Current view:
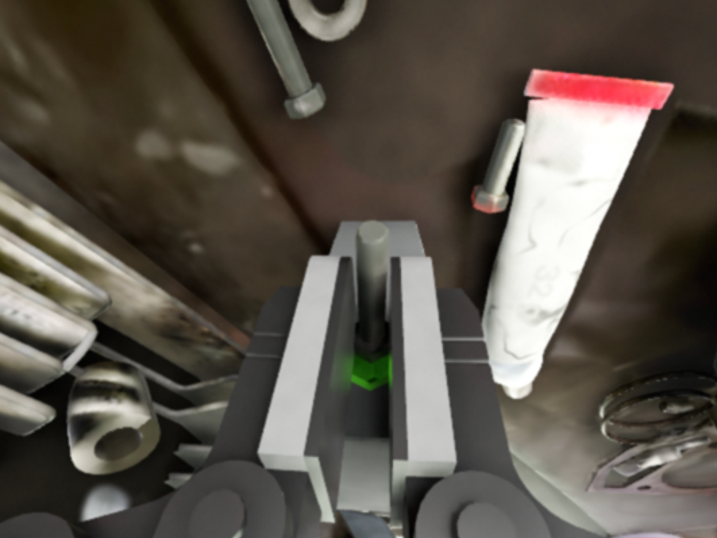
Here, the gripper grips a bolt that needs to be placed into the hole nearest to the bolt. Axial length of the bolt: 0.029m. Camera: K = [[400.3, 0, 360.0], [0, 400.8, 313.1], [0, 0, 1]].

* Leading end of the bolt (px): (371, 345)
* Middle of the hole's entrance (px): (371, 355)
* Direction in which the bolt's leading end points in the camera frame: [0.04, 0.61, 0.79]
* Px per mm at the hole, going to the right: 4.9
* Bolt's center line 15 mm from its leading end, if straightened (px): (370, 292)
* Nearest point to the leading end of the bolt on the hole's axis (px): (371, 353)
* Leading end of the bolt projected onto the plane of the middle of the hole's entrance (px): (372, 347)
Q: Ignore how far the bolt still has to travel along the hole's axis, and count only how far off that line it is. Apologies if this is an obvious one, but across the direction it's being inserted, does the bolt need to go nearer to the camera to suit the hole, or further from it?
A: nearer
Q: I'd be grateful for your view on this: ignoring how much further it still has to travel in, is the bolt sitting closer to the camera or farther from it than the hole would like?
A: farther
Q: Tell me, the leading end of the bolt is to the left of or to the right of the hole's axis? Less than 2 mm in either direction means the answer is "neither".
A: neither
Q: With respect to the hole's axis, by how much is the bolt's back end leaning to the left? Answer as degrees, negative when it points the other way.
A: 0
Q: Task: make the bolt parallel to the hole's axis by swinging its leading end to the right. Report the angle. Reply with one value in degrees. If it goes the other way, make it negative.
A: 0
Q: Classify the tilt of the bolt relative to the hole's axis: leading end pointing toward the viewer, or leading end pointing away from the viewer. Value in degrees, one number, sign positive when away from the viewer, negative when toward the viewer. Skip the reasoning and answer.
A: 5
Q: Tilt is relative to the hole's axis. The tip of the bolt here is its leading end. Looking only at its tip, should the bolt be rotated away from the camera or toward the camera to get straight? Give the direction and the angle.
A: Toward the camera, 5°
